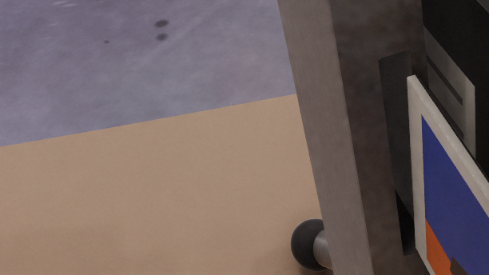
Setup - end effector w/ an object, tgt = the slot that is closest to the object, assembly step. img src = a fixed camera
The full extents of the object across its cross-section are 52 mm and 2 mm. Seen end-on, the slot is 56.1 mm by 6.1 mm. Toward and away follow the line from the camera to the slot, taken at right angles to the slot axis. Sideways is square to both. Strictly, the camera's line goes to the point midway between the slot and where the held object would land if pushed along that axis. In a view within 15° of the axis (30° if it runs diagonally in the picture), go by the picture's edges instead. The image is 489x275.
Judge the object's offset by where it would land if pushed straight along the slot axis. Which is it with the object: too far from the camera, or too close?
Too close to the camera, 1 mm.

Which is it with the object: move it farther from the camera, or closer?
Move it farther from the camera, 1 mm.

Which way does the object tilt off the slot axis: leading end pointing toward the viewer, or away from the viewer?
toward

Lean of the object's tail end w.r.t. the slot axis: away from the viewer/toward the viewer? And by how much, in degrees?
5° away

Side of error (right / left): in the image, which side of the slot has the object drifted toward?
Right

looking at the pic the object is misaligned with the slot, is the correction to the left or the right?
to the left

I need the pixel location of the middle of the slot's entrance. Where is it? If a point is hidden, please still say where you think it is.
(406, 162)

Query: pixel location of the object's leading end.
(415, 168)

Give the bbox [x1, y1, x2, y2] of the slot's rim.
[377, 49, 430, 256]

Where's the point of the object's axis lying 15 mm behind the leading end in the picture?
(450, 227)

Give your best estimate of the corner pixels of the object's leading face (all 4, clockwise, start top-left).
(406, 76), (416, 72), (423, 244), (415, 247)

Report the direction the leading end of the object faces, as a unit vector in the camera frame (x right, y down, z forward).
[-0.15, -0.60, 0.78]

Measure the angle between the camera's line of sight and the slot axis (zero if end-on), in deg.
48

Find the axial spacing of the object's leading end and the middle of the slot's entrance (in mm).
4

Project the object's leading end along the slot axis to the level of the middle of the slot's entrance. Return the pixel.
(408, 156)

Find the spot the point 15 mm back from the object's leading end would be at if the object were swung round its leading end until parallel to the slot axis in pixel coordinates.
(450, 222)

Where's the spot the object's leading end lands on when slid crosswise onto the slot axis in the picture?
(414, 174)

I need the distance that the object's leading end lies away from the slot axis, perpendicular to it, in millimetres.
2
